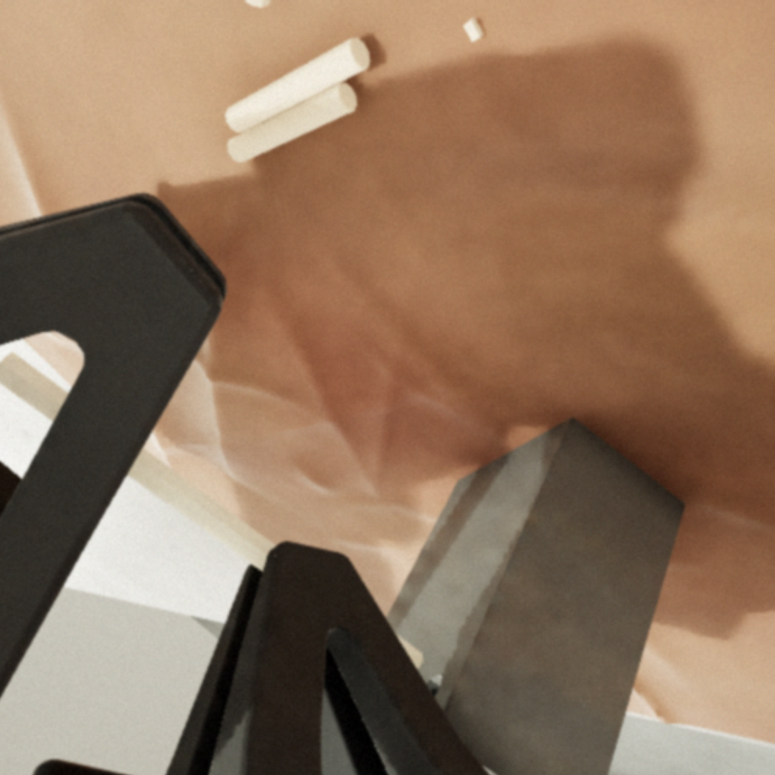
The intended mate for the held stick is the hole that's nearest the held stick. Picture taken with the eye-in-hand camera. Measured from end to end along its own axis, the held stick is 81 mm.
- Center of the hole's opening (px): (429, 690)
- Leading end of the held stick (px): (413, 664)
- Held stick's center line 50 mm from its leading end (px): (181, 495)
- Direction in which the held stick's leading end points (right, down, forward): [0.72, 0.63, 0.29]
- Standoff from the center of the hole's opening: 5.1 mm
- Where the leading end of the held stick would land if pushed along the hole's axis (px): (436, 680)
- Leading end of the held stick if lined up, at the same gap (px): (406, 674)
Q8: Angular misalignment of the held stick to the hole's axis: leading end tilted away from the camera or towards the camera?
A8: Away
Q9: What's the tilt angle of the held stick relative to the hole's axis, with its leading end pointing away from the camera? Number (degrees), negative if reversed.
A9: 12
